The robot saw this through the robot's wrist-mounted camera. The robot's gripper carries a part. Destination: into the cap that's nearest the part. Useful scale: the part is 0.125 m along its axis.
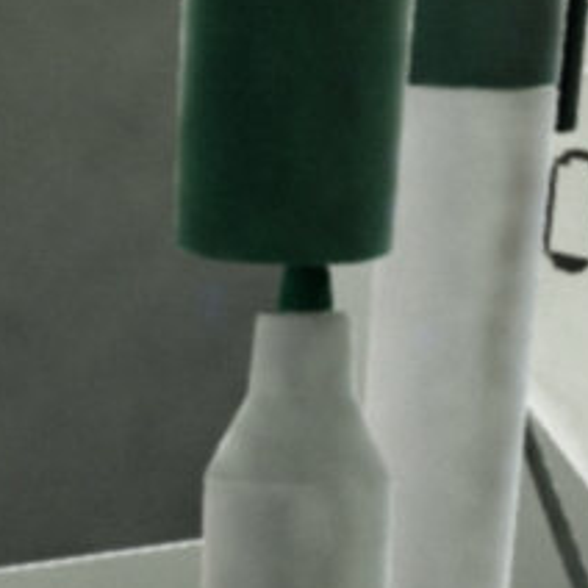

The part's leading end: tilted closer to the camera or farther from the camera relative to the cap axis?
farther
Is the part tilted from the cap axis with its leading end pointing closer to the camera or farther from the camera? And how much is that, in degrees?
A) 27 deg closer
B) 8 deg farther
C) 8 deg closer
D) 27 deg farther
B
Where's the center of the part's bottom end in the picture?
[306, 256]
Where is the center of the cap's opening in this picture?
[282, 249]
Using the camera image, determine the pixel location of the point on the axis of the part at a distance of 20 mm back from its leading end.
[298, 527]
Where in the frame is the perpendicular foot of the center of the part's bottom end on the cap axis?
[282, 256]
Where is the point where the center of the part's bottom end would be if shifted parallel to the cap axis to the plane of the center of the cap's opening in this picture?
[307, 249]
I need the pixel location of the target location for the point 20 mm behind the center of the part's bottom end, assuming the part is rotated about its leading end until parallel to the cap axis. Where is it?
[294, 520]
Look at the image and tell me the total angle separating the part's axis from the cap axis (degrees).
8 deg
